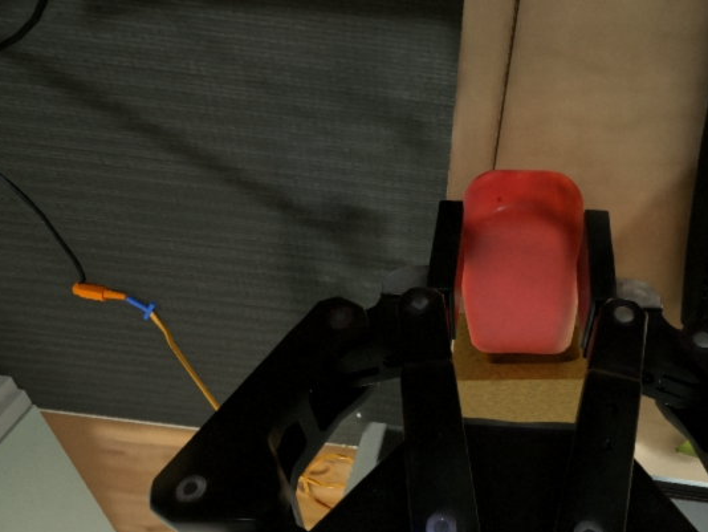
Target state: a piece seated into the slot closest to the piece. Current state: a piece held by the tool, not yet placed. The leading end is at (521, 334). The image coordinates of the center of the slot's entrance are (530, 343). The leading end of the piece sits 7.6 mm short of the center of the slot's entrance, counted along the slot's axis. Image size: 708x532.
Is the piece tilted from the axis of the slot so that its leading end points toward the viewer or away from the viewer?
away

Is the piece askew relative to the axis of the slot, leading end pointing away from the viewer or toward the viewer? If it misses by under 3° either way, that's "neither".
away

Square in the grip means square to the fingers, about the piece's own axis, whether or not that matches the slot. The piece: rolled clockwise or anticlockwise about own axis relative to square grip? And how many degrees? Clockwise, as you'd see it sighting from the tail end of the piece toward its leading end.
anticlockwise, 1°

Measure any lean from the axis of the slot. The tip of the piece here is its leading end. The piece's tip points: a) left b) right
a

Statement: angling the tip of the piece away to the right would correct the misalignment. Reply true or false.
true
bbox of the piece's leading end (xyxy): [475, 316, 567, 354]
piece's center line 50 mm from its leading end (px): (521, 288)
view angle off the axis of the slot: 32°
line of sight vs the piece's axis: 20°
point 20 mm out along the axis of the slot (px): (527, 318)
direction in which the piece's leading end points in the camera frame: [0.03, 0.39, 0.92]
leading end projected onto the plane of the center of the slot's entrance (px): (522, 343)
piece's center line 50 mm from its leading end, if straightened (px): (511, 265)
